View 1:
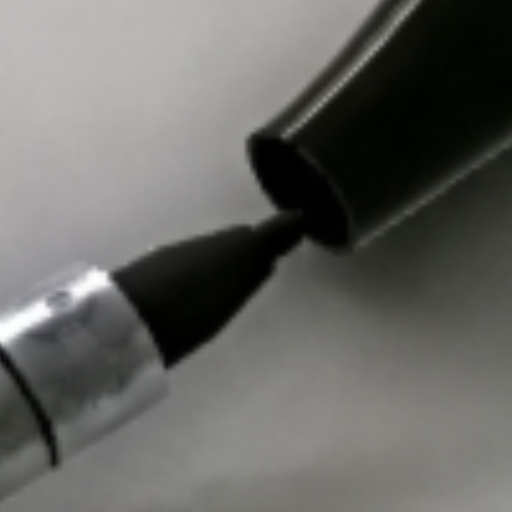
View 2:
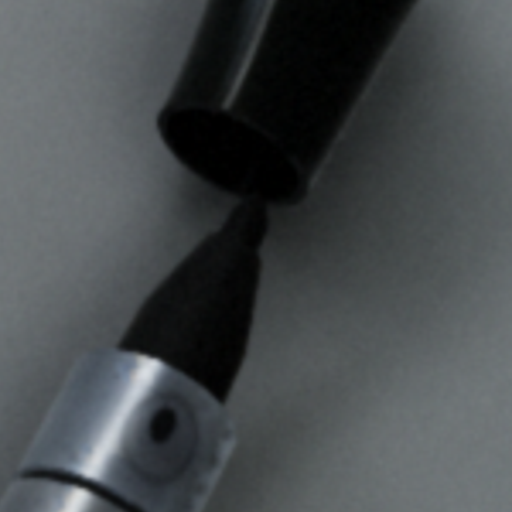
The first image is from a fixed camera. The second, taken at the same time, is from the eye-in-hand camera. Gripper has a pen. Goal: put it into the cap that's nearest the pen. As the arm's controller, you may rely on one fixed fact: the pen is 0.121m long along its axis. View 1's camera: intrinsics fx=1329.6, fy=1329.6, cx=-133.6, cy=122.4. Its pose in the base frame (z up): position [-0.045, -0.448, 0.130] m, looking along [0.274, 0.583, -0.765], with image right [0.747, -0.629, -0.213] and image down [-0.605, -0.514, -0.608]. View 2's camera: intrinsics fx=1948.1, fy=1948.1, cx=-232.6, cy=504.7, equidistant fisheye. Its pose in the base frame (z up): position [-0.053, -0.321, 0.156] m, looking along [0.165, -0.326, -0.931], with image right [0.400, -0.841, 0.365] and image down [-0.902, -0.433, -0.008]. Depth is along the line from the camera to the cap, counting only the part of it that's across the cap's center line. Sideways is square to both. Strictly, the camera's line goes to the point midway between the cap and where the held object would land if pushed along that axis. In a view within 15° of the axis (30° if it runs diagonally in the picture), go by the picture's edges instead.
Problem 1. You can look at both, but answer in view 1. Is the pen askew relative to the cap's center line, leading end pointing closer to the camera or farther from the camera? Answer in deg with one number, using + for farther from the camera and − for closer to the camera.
5
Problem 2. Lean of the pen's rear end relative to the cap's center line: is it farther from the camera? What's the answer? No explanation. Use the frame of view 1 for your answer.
no
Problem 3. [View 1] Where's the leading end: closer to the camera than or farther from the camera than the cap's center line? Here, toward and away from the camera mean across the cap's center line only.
closer
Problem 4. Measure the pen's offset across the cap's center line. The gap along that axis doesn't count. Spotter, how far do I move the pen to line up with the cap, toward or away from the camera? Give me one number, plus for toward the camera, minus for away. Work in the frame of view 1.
-3 mm
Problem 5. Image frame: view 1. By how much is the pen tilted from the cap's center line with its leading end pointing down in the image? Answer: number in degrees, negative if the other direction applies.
5
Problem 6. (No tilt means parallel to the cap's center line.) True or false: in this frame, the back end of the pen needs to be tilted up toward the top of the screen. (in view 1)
False
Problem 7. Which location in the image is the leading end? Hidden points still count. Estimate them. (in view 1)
(307, 217)
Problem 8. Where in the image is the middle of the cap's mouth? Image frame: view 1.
(300, 192)
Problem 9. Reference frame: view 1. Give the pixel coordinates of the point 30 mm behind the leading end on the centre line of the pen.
(64, 365)
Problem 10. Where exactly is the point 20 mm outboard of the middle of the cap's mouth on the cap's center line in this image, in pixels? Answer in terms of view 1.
(152, 302)
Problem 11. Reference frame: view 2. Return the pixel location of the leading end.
(259, 197)
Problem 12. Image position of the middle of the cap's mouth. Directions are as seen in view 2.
(232, 154)
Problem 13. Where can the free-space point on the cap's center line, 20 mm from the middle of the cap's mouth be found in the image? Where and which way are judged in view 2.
(136, 331)
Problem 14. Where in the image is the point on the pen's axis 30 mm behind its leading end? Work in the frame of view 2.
(124, 462)
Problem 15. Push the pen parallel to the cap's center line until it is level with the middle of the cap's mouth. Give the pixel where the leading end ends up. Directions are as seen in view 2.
(271, 175)
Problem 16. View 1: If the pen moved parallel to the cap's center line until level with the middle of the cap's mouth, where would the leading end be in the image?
(326, 203)
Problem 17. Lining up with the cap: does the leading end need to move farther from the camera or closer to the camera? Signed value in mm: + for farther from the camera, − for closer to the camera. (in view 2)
0
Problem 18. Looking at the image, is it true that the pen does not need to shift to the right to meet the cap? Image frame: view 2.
Yes
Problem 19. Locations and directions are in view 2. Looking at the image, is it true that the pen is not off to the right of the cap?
No
